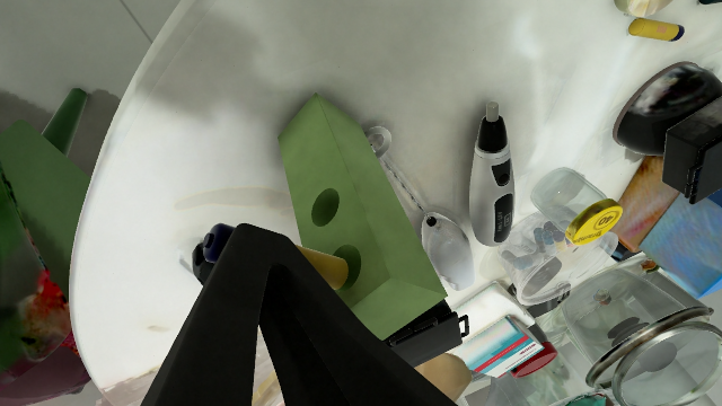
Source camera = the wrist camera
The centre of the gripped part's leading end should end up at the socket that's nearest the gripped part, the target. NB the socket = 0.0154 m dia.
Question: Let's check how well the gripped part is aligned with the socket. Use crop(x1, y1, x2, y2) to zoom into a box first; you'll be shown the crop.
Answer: crop(280, 230, 420, 370)
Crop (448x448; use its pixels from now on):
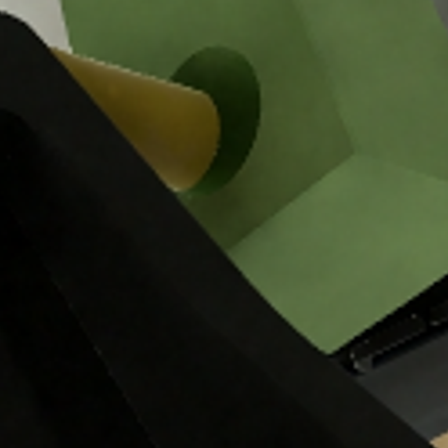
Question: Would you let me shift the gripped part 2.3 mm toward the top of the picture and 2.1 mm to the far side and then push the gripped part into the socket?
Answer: Not yet. Tilt the gripped part's tail end 4° to the near side, pivoting on its leading end. Then make that move, and slide it straight in.
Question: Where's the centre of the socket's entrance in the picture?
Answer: (204, 119)
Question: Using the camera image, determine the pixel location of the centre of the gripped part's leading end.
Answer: (191, 141)
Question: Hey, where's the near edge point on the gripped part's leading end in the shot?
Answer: (221, 150)
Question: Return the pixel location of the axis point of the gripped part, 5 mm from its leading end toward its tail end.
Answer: (151, 130)
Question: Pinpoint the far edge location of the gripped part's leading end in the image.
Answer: (163, 132)
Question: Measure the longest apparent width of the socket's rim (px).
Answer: 156 px
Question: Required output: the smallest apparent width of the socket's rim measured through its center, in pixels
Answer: 103 px
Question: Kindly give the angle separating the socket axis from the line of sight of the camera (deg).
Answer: 48°
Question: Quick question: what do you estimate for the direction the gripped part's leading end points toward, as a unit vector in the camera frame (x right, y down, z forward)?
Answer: [0.73, 0.32, 0.60]
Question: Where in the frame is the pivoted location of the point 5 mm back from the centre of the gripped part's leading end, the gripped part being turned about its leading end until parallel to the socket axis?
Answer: (154, 130)
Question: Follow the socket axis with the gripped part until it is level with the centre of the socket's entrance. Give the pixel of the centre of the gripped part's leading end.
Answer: (211, 146)
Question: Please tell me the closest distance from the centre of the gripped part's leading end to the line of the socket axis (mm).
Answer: 3.2 mm
